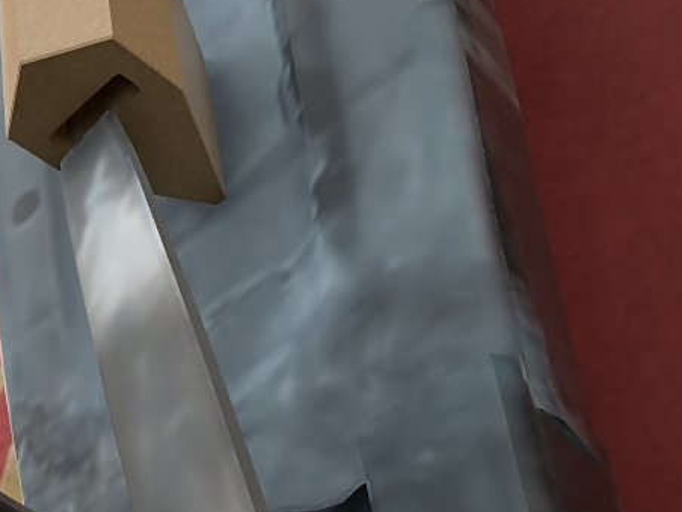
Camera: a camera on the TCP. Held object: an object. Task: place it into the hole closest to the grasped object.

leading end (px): (87, 138)
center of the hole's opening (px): (93, 114)
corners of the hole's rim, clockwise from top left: (45, 138), (118, 71), (142, 89), (70, 154)
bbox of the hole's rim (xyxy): [45, 71, 142, 154]
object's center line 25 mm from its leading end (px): (110, 215)
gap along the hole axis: 4 mm
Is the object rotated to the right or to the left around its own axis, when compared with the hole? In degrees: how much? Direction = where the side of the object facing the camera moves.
1 deg right
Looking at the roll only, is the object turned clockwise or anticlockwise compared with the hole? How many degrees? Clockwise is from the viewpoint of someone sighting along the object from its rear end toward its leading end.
1 deg clockwise
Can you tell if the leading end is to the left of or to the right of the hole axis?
left
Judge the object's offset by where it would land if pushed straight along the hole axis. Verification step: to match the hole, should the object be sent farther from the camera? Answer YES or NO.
NO
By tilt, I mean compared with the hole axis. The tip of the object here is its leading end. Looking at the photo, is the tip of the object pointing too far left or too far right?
It's pointing too far left.
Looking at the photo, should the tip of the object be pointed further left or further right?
It should be pointed further right.
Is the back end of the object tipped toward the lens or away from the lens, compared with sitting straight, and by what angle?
Toward the lens, 9°
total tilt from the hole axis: 11 deg
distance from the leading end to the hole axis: 3 mm
